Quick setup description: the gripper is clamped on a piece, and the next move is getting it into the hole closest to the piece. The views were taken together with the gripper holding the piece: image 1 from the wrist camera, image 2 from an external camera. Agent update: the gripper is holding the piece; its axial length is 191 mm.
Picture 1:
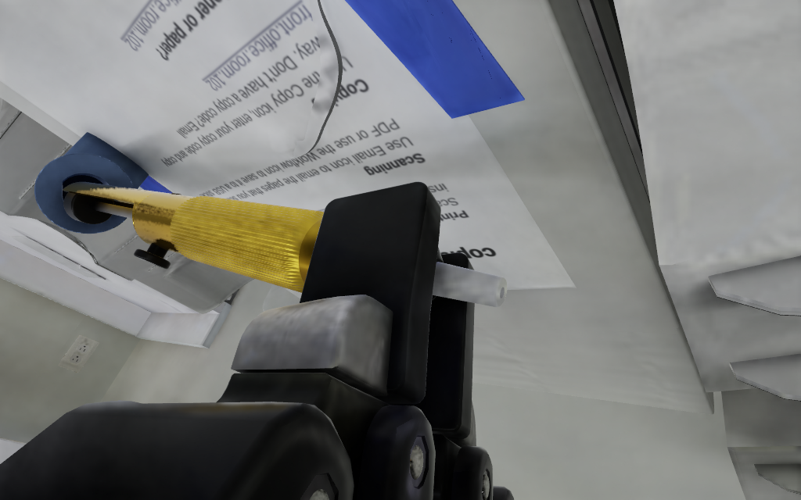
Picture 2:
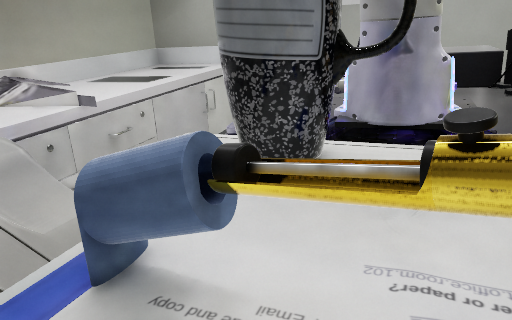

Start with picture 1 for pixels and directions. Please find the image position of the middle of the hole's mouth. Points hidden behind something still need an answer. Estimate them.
(87, 194)
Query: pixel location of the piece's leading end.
(85, 201)
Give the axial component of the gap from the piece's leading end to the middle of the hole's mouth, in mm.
6 mm
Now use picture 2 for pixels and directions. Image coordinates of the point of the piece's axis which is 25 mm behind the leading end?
(284, 171)
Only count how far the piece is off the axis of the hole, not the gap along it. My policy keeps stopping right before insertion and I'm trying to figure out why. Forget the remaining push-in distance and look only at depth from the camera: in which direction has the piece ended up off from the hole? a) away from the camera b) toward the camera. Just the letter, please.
b
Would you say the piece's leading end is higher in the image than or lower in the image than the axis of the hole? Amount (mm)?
higher, 3 mm
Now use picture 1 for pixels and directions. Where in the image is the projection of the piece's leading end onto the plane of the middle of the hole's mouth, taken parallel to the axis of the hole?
(85, 201)
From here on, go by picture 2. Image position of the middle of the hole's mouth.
(213, 179)
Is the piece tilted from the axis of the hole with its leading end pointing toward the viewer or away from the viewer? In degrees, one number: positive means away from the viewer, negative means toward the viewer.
12.7
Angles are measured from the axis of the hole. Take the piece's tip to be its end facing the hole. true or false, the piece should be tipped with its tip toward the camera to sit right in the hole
true
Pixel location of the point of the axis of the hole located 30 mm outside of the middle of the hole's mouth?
(290, 164)
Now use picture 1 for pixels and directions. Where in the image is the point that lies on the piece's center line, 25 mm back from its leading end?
(109, 206)
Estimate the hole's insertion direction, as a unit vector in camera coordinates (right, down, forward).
[-0.63, -0.11, 0.77]
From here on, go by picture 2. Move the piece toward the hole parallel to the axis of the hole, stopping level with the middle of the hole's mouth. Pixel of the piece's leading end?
(208, 171)
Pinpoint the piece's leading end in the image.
(223, 168)
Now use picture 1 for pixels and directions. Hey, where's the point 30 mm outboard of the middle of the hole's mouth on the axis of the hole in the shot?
(90, 194)
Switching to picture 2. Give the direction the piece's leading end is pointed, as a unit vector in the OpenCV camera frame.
[-0.79, -0.01, 0.61]
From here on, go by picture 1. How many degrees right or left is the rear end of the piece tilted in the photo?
15.9° right.
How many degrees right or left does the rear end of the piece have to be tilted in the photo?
15.9° left.
